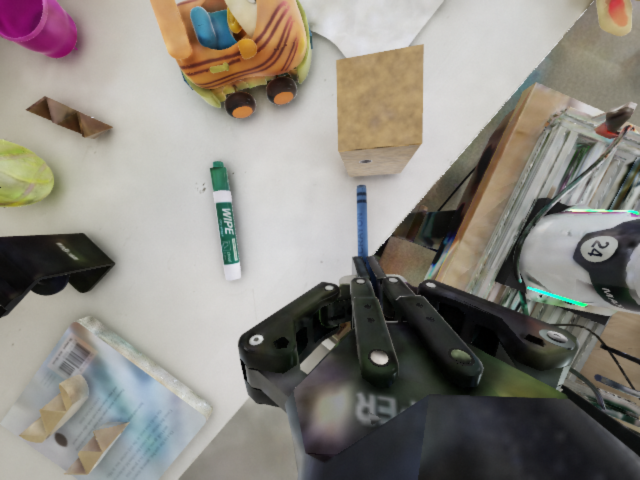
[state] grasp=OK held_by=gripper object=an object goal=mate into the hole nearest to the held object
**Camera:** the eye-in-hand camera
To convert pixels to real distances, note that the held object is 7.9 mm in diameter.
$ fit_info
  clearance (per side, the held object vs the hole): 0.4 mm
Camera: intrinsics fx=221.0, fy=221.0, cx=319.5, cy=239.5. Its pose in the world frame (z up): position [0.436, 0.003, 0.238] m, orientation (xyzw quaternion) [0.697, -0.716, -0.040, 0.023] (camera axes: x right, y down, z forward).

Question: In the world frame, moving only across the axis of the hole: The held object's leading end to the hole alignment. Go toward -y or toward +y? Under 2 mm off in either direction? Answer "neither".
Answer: -y
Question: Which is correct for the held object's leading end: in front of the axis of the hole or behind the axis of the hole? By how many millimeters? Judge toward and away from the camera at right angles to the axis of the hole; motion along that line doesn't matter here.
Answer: Unclear from this view: somewhere between 8.0 mm in front and 6.0 mm behind. A closer look or another angle would help.
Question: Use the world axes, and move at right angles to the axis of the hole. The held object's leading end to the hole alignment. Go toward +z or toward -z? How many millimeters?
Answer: Unclear from this view: somewhere between 2.0 mm -z and 9.0 mm +z. I'd look again from closer, or from another side.
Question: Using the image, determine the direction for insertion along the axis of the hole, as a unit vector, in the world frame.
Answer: [1.00, 0.00, 0.00]
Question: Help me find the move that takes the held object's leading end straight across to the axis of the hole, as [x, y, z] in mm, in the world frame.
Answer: [0.0, -3.4, 0.7]
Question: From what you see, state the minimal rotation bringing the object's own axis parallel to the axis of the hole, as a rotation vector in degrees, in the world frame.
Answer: [0, -10, 1]
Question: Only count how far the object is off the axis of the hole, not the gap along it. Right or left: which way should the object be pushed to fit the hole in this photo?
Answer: It should be pushed to the right.
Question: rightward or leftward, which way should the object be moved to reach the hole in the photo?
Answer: rightward
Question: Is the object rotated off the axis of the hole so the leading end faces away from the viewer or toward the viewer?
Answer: away
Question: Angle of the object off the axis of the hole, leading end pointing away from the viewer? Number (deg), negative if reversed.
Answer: +10
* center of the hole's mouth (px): (365, 161)
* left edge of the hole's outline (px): (359, 162)
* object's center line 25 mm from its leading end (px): (362, 217)
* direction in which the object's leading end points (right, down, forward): [-0.01, -1.00, 0.09]
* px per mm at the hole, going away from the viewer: 0.3
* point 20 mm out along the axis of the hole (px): (365, 187)
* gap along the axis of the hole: 18.5 mm
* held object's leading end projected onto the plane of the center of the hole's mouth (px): (361, 161)
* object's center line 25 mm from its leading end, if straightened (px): (361, 217)
